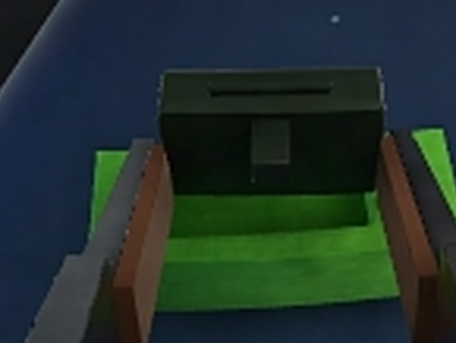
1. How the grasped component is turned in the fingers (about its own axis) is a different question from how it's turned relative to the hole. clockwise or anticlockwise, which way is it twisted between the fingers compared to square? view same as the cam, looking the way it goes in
clockwise
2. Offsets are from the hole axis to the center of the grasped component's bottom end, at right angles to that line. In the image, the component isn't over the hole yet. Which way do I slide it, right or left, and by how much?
Left, 2 mm
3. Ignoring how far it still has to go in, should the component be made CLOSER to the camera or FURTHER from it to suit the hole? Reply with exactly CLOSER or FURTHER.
CLOSER
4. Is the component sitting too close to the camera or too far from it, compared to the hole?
Too far
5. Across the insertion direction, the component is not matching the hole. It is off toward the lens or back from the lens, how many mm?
Back from the lens, 2 mm.
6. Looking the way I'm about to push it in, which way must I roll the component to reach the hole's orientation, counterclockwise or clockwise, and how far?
Counterclockwise, 3°.
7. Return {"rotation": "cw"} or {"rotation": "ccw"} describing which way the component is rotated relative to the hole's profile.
{"rotation": "cw"}
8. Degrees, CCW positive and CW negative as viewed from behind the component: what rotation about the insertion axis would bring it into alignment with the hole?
3°
